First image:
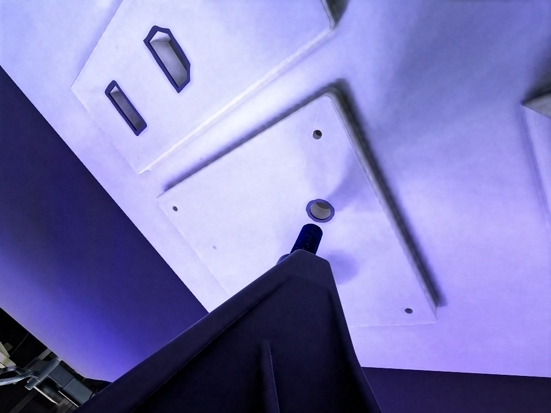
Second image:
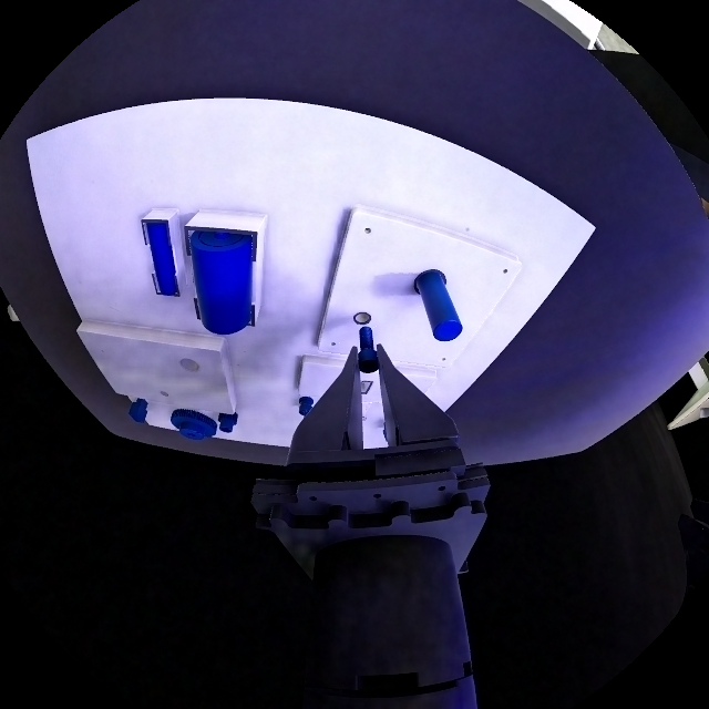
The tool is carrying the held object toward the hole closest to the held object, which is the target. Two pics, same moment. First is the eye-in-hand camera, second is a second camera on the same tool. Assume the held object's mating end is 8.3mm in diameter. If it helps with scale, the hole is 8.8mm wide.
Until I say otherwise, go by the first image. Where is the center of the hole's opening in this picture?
x=319, y=211
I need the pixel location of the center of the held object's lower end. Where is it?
x=312, y=231
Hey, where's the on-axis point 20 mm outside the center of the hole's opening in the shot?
x=307, y=240
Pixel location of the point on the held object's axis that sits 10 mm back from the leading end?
x=305, y=248
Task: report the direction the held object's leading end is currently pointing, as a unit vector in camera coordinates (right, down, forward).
[0.37, -0.52, 0.77]
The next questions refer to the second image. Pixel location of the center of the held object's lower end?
x=365, y=330
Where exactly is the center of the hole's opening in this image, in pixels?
x=362, y=318
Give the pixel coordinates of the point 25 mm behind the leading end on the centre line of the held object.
x=368, y=362
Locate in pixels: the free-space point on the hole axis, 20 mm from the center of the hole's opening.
x=364, y=341
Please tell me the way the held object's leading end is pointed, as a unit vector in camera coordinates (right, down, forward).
[-0.05, -0.77, 0.64]
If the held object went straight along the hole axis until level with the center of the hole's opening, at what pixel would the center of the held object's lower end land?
x=364, y=317
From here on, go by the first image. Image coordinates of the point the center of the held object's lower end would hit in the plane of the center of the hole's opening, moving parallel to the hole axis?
x=319, y=214
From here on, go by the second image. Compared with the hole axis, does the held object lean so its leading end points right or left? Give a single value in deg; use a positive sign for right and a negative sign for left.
-0.6
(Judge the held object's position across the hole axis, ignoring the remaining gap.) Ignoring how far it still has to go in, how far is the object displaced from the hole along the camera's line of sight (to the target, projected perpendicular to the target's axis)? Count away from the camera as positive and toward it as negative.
-1.1 mm
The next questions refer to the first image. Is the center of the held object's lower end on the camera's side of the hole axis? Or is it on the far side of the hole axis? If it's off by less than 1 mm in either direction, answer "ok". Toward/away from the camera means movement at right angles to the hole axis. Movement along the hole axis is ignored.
Far side
